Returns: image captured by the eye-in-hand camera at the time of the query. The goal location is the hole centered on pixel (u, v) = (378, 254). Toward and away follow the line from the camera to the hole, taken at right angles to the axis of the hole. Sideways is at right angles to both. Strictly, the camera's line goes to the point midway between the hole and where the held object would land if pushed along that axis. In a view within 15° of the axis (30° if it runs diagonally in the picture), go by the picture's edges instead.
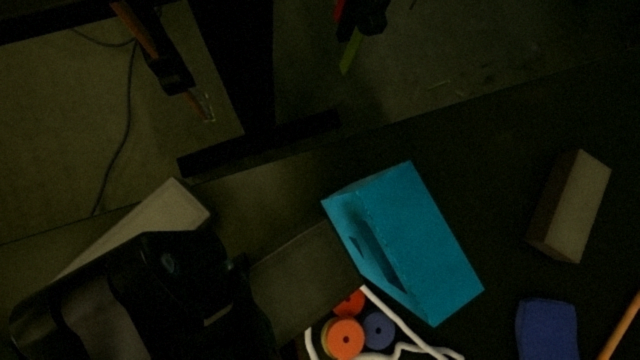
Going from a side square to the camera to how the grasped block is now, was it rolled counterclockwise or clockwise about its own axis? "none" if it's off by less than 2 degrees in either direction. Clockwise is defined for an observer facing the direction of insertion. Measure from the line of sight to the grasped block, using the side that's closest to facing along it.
Clockwise

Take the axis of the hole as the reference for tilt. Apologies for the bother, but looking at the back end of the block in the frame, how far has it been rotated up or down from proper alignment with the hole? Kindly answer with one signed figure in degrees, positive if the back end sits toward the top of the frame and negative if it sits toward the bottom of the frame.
-3°

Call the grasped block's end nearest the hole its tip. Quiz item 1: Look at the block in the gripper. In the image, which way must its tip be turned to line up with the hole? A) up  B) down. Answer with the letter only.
B

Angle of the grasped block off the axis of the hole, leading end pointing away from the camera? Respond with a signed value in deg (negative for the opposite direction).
4

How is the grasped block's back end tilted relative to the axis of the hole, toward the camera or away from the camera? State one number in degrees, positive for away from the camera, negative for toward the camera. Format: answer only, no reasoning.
-4

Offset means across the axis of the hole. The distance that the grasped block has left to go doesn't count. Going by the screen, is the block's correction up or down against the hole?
The correction is down on the screen.

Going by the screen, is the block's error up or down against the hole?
The error is up on the screen.

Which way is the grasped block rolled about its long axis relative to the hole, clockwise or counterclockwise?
Clockwise

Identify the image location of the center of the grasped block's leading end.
(339, 245)

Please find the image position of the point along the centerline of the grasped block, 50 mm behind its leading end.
(273, 290)

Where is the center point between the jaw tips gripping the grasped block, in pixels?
(254, 300)

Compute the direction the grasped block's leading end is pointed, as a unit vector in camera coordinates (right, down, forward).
[0.83, -0.49, 0.27]

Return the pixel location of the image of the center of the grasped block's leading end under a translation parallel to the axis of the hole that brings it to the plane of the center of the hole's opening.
(363, 230)
